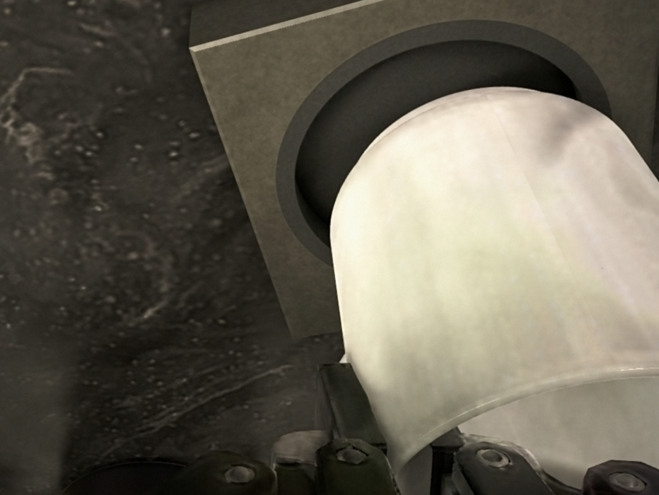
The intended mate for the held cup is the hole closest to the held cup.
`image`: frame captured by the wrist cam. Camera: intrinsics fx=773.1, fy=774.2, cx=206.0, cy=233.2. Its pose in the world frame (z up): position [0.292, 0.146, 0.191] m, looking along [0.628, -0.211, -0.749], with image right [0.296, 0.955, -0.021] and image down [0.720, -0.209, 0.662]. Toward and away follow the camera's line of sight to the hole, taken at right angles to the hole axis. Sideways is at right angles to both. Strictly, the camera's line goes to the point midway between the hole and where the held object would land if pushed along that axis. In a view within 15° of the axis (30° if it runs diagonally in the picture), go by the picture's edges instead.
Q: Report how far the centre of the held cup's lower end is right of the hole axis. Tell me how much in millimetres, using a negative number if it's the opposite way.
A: 5.6
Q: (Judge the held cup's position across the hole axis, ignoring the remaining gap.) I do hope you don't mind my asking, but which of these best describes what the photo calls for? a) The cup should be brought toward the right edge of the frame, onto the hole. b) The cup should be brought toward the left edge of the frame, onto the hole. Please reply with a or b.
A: b
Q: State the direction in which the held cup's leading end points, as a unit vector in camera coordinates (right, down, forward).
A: [0.02, -0.67, 0.74]
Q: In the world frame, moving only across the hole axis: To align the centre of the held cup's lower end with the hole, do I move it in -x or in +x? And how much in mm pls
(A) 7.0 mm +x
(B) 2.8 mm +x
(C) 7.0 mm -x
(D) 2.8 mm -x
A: C
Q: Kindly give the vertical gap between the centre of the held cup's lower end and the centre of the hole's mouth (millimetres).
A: 3.0 mm
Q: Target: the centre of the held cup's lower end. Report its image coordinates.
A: x=470, y=192
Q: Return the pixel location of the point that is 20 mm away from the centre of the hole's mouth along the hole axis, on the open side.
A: x=455, y=220
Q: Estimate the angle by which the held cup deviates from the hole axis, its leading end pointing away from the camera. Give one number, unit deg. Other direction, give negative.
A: 0
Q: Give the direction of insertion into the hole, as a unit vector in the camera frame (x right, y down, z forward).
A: [0.02, -0.66, 0.75]
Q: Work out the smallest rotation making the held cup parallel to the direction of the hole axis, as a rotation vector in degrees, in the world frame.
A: [0, 0, 0]
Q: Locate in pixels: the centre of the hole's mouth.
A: x=439, y=171
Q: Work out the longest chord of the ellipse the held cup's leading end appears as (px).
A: 265 px
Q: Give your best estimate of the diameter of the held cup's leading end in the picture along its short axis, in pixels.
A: 187 px
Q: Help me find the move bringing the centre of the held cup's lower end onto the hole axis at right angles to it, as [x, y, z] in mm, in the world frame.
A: [-7.0, -6.8, 0.0]
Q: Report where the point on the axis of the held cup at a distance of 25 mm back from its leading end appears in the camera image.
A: x=494, y=257
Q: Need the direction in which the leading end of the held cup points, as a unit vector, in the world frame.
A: [-0.01, 0.00, -1.00]
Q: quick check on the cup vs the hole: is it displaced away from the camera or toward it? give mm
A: away from the camera, 8.0 mm
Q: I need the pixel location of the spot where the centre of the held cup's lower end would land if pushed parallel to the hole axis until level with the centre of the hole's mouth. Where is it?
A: x=467, y=186
